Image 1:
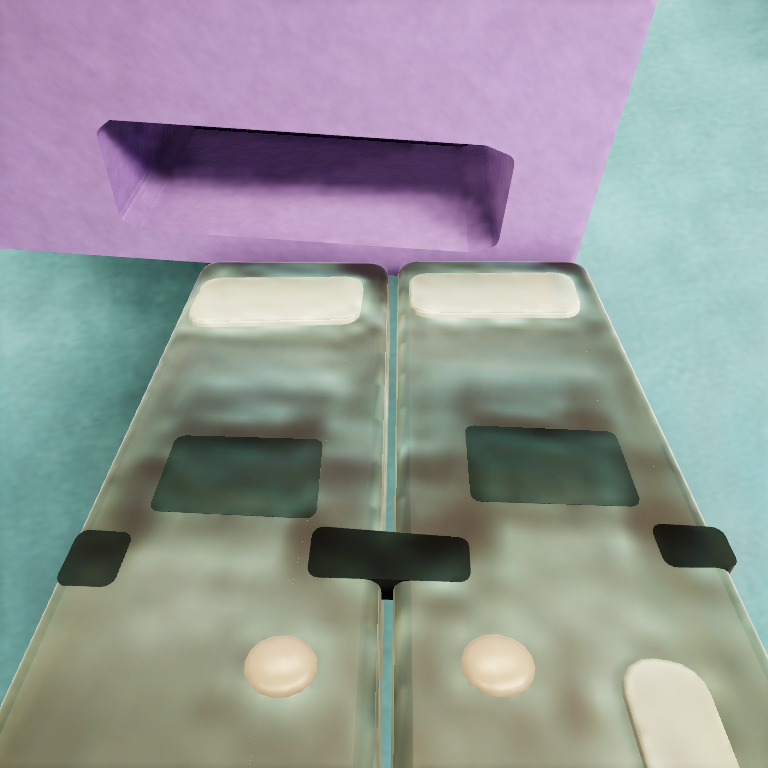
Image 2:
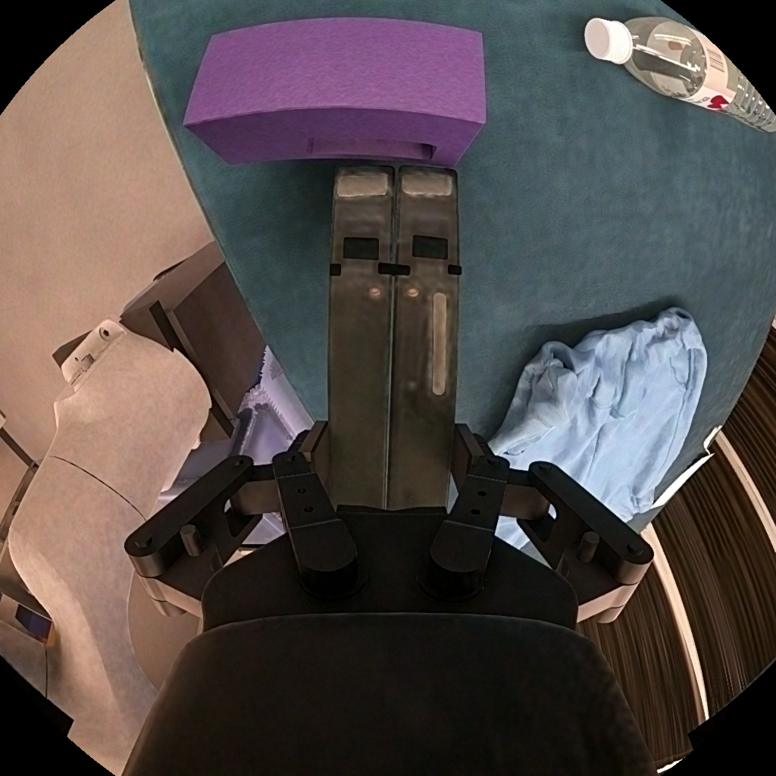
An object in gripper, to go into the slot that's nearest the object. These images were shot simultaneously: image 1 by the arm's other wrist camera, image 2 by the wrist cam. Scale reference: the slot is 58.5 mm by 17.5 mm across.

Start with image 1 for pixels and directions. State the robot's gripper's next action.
Tilt the object's rear end 7.0 degrees away from the camera, pivoting on its leading end. Twist it 3.5 degrees clockwise, as seen from its rear end. Shift the object 15.3 mm left and 13.3 mm toward the camera. Then push it straight in.
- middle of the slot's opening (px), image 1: [307, 190]
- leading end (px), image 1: [392, 299]
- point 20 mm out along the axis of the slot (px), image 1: [285, 273]
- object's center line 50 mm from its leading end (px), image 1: [387, 571]
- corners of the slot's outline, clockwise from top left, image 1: [91, 118], [518, 147], [496, 254], [123, 228]
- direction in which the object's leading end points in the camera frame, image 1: [0.02, -0.64, 0.77]
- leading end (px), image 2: [396, 170]
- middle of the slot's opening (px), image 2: [369, 147]
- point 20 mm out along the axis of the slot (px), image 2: [365, 186]
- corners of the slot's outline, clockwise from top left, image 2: [300, 138], [438, 145], [431, 160], [307, 154]
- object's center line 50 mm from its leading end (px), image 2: [393, 265]
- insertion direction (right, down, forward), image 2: [0.06, -0.96, -0.27]
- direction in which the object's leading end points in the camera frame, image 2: [0.03, -0.99, -0.15]
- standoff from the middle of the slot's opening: 5.1 mm
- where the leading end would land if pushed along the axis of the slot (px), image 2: [397, 161]
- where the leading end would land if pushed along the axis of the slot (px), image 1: [394, 279]
